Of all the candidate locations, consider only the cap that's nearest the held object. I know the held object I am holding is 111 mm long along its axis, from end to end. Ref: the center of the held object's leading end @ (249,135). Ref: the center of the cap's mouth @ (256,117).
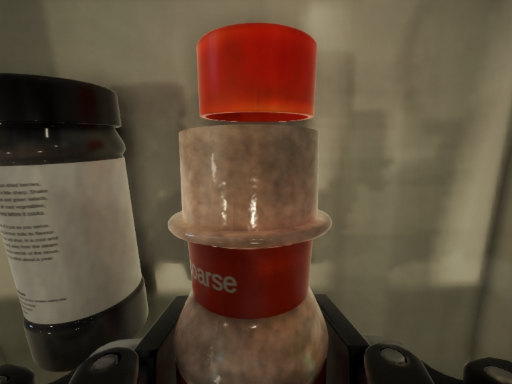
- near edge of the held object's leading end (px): (247,124)
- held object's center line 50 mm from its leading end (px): (251,303)
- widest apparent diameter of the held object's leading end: 140 px
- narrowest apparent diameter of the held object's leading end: 18 px
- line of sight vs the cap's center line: 85°
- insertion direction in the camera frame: [0.00, -0.98, -0.21]
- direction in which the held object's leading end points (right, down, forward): [-0.01, -0.99, -0.12]
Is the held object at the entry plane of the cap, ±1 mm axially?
no
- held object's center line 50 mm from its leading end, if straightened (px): (250,294)
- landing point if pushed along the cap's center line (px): (249,108)
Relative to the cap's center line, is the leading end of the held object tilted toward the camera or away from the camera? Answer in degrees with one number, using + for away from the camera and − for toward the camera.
6
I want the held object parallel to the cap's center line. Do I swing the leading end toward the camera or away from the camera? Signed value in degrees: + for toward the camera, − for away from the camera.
6
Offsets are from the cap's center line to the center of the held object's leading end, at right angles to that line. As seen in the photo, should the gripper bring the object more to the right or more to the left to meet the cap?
It should bring it more to the right.
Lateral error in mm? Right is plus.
-2.3 mm
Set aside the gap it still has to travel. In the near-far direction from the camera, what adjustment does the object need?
Move it farther from the camera.
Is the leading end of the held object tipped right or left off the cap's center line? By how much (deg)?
left, 1°
